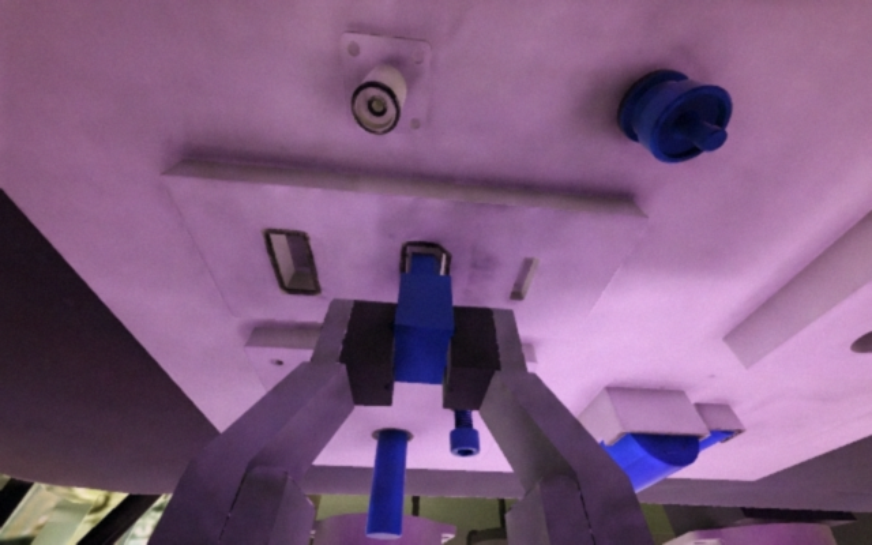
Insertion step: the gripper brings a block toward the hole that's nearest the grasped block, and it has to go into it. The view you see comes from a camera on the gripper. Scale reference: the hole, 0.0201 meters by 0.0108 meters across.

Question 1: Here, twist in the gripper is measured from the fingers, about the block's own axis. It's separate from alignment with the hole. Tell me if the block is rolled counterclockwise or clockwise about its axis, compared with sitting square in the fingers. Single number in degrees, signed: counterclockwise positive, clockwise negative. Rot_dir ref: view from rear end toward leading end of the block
-1

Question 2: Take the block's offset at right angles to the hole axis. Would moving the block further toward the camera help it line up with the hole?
No

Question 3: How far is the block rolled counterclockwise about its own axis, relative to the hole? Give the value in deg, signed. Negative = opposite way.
0

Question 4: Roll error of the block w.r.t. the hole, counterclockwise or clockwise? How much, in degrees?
0°

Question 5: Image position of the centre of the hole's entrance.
(424, 274)

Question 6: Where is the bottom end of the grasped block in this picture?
(424, 276)

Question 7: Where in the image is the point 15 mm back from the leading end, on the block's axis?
(422, 317)

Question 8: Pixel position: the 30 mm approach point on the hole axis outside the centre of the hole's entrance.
(420, 368)

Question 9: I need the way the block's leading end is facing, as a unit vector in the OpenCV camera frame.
[0.00, -0.67, 0.74]

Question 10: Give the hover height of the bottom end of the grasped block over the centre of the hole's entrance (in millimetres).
2

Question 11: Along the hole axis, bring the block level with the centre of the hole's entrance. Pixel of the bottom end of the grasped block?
(424, 270)

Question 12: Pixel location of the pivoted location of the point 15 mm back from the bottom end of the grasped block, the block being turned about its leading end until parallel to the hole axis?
(422, 318)
